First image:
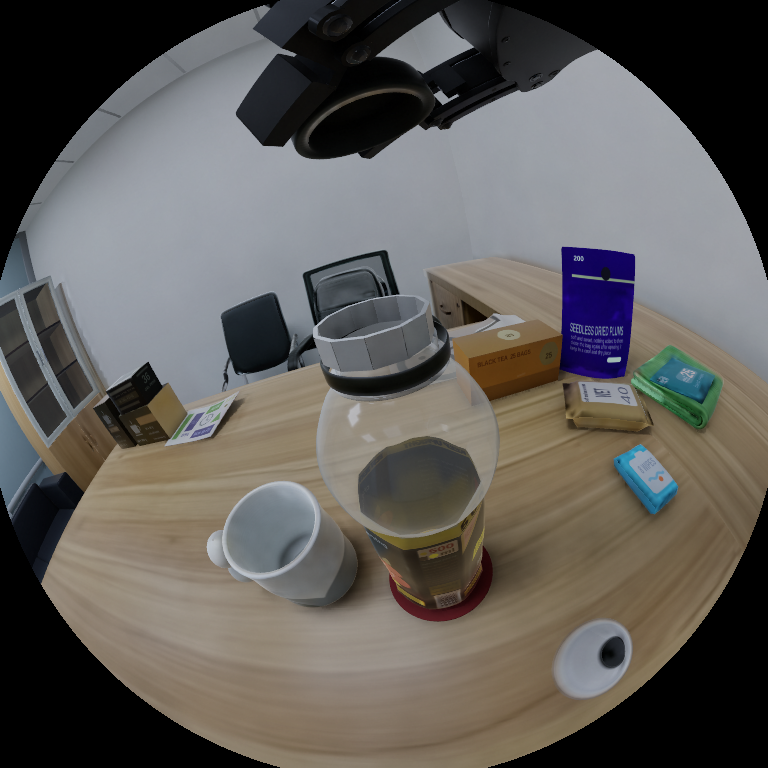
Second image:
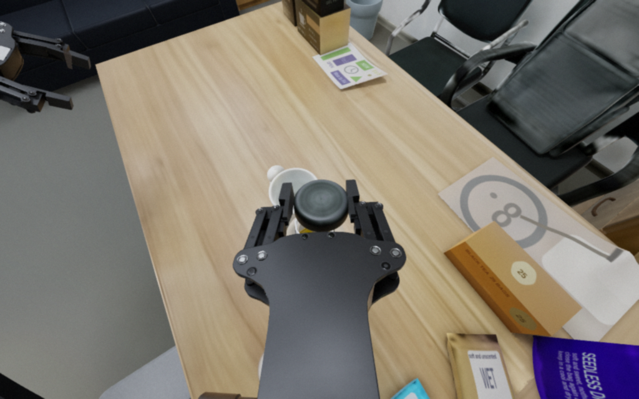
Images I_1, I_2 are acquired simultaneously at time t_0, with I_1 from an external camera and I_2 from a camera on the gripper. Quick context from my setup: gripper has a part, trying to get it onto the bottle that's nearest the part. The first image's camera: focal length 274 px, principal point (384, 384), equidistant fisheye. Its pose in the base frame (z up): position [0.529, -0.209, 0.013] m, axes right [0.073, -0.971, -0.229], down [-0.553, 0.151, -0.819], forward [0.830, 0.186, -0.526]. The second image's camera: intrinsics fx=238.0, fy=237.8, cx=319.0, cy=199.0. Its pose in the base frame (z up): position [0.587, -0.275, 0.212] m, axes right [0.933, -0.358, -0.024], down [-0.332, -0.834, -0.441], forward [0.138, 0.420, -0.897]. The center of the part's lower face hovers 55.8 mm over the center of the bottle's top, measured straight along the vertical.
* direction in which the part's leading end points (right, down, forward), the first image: [0.37, 0.82, 0.43]
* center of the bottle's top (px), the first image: (369, 314)
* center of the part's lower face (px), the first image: (366, 125)
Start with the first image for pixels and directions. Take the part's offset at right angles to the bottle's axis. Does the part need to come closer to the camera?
Yes.
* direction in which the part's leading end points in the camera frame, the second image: [0.02, 0.59, 0.81]
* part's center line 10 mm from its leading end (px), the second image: (321, 201)
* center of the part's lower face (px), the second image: (321, 208)
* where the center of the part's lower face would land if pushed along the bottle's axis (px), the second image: (322, 231)
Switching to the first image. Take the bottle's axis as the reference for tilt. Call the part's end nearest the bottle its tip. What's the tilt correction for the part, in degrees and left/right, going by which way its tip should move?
9° left
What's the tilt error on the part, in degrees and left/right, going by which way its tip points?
9° right
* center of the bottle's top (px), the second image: (312, 223)
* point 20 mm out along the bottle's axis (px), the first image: (351, 248)
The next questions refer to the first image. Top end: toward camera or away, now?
away
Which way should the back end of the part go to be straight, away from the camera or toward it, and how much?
Toward the camera, 5 degrees.
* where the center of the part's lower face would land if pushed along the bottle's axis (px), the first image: (410, 300)
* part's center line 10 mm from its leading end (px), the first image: (353, 101)
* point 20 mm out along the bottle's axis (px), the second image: (311, 215)
